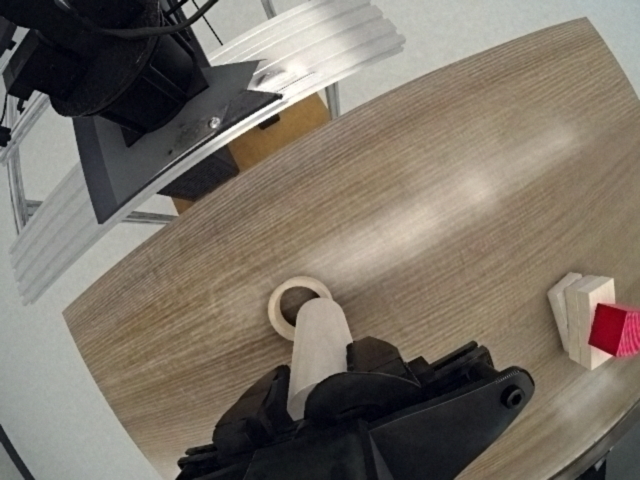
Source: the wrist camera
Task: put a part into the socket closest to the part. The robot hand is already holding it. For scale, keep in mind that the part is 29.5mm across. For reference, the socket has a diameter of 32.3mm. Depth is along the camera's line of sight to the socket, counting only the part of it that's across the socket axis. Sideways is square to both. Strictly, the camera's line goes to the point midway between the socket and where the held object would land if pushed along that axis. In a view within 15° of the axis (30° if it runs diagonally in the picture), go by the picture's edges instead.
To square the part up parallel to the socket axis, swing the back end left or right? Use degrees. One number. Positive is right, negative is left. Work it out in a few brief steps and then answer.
Leading end at [320, 320]
50 mm back along its center line: [324, 358]
If it were straight, that would be at [310, 349]
The difference has a component of 16.4 px right
At about 2.18 px/mm, that's 16.4 / 2.18 = 7.5 mm
Its back end leans asin(7.5 / 50) = 9° that way, so its leading end points left
Answer: -9
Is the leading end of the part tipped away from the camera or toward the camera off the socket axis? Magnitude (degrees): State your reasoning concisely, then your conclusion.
Leading end at [320, 320]
50 mm back along its center line: [324, 358]
If it were straight, that would be at [310, 349]
The difference has a component of 2.8 px away from the camera
At about 1.99 px/mm, that's 2.8 / 1.99 = 1.4 mm
Its back end leans asin(1.4 / 50) = 2° that way, so its leading end points toward the camera
Answer: toward, 2°
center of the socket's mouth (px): [299, 311]
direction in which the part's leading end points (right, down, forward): [-0.03, -0.10, 0.99]
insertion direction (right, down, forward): [0.09, -0.01, 1.00]
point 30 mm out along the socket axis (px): [290, 325]
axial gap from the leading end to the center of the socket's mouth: 2.7 mm
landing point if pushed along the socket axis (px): [321, 319]
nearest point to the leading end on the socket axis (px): [298, 312]
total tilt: 9°
